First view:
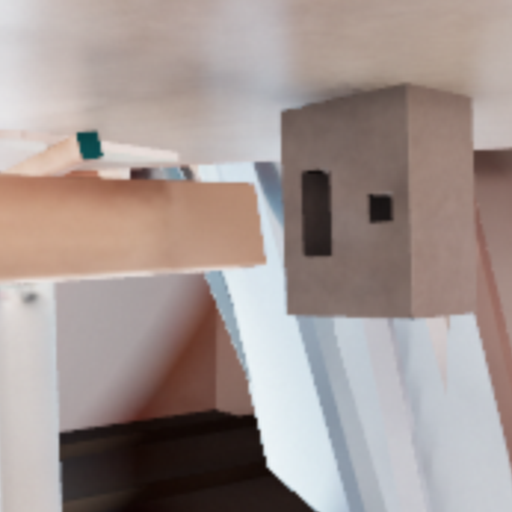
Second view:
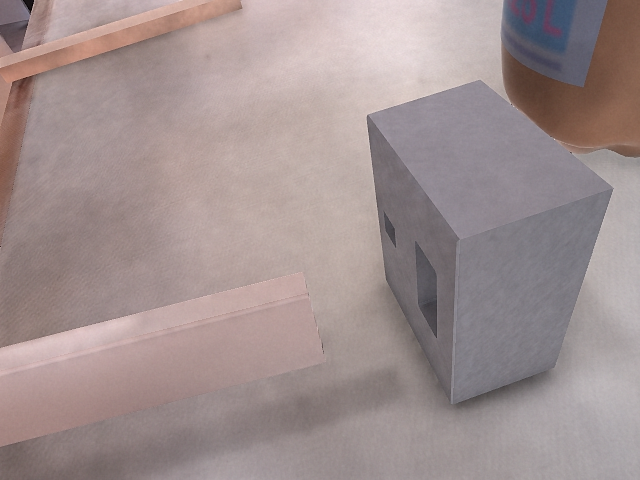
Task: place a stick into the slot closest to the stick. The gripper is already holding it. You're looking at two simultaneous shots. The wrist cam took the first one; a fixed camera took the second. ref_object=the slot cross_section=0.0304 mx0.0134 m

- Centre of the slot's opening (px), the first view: (316, 213)
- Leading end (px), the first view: (249, 226)
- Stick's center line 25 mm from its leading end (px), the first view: (195, 227)
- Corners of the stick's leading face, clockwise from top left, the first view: (232, 188), (255, 182), (267, 264), (244, 269)
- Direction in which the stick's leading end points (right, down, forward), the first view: [0.71, -0.07, 0.70]
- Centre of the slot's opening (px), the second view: (426, 291)
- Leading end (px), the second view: (314, 318)
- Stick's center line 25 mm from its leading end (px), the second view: (225, 341)
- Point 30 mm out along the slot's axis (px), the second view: (326, 325)
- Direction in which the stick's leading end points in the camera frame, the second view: [0.97, -0.24, 0.03]
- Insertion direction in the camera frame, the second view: [0.95, -0.31, 0.08]
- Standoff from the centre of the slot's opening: 32 mm
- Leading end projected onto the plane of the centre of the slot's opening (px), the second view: (425, 280)
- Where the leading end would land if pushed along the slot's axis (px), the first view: (317, 226)
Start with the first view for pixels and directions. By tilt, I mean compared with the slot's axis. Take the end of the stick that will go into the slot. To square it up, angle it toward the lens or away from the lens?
Toward the lens
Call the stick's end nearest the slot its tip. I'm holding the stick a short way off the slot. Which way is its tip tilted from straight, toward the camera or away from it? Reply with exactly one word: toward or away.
away
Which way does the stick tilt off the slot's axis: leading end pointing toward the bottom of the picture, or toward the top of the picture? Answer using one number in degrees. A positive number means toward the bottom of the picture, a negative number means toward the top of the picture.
-1
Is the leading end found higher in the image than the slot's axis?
No
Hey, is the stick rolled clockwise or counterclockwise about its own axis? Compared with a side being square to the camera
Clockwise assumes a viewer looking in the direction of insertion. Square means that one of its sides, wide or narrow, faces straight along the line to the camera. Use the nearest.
Counterclockwise
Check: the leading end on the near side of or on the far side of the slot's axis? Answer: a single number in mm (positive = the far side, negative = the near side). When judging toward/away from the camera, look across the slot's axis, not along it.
-1
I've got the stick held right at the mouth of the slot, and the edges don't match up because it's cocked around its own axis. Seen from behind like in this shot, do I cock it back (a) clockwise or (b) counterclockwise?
a
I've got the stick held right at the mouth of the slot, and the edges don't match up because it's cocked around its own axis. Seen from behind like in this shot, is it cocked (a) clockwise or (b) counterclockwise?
b
